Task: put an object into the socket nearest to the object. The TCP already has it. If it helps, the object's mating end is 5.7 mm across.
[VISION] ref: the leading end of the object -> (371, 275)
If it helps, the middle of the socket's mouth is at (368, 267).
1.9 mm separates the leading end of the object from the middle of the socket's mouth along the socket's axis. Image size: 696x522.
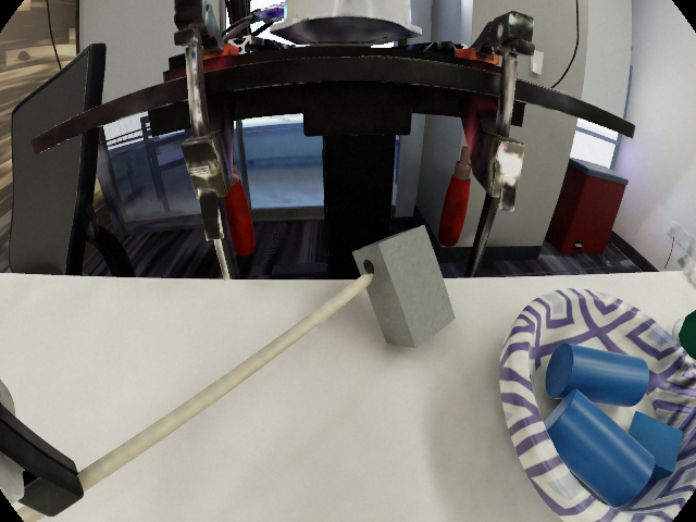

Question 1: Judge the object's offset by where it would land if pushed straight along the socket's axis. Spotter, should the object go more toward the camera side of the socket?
No
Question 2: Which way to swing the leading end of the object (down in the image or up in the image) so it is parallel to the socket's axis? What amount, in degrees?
down, 9°
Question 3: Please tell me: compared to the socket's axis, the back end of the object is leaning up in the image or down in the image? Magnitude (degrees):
down, 9°
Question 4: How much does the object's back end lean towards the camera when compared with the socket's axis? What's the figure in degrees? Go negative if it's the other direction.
11
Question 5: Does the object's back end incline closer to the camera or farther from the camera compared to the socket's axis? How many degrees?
closer, 11°
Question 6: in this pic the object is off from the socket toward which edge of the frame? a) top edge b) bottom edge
b
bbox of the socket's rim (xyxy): [363, 259, 374, 275]
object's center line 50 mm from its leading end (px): (296, 332)
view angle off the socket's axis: 57°
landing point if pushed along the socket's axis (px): (374, 273)
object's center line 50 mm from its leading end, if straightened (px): (280, 318)
